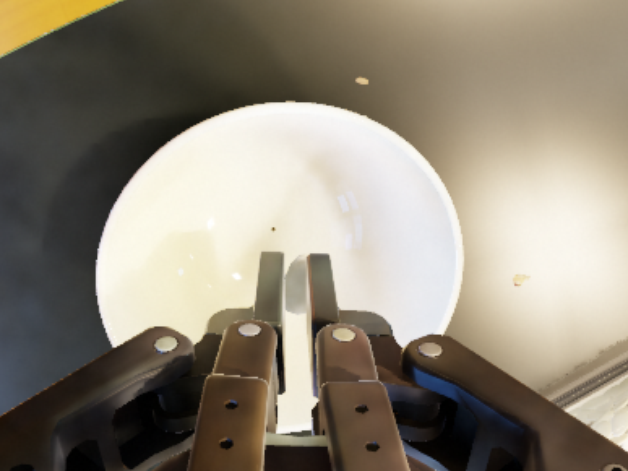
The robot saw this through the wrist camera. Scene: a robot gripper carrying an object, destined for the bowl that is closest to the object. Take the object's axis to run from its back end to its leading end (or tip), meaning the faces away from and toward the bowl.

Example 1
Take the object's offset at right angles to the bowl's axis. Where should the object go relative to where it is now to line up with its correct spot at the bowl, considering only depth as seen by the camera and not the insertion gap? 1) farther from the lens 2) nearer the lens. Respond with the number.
1
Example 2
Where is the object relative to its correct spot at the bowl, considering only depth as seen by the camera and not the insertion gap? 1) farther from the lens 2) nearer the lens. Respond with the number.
2
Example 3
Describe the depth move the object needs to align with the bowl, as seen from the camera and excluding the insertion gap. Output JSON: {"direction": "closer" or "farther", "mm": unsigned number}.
{"direction": "farther", "mm": 6.3}
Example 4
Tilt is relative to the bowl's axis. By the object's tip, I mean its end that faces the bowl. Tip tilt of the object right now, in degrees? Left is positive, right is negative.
-5°
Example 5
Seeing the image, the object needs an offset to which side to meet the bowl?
The left
